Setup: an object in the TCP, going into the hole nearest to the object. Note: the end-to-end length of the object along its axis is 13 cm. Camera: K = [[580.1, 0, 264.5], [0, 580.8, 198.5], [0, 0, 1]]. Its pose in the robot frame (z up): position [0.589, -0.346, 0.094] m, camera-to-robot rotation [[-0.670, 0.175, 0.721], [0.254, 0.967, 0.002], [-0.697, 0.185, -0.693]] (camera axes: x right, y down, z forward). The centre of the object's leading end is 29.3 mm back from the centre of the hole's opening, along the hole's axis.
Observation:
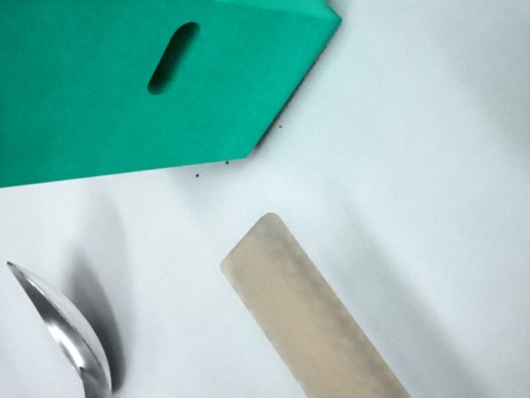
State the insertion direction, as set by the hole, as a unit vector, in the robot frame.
[0.51, -0.86, 0.00]
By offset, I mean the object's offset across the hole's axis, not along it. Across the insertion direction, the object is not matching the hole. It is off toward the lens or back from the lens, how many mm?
Back from the lens, 4.6 mm.
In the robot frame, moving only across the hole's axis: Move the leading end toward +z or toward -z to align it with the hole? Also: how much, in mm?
1.7 mm -z
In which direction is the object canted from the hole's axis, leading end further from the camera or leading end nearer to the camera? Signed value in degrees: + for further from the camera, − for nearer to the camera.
-4
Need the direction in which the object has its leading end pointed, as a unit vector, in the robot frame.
[0.46, -0.89, 0.05]
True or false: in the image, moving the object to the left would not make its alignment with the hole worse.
False
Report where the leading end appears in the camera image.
[244, 238]
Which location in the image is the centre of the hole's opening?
[174, 60]
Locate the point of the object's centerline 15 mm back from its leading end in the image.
[304, 323]
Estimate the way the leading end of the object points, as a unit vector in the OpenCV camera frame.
[-0.57, -0.77, 0.29]
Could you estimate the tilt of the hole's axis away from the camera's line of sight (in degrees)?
53
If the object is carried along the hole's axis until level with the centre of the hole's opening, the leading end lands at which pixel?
[147, 100]
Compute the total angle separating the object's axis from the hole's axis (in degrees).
4
